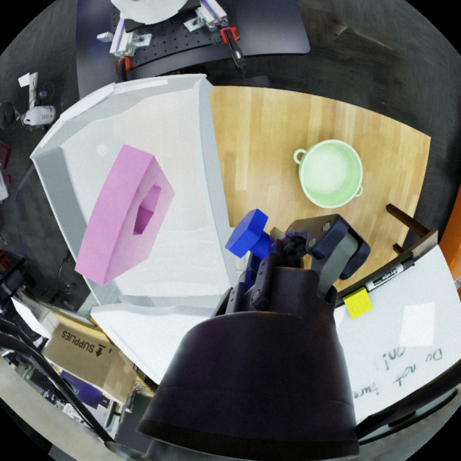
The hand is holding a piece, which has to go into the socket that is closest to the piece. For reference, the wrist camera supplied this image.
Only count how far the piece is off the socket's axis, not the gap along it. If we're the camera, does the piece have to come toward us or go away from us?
toward us
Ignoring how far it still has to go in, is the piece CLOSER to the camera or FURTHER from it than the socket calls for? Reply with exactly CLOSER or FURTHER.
FURTHER
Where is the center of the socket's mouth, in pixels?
(147, 209)
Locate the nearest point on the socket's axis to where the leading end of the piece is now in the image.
(235, 247)
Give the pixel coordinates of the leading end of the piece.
(239, 228)
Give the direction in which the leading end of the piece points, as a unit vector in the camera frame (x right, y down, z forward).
[-0.81, -0.57, -0.15]
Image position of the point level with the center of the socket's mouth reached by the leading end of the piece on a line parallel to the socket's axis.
(159, 193)
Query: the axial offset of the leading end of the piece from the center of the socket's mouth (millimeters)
78.8 mm
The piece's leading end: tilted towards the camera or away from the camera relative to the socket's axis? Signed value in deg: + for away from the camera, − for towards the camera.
0
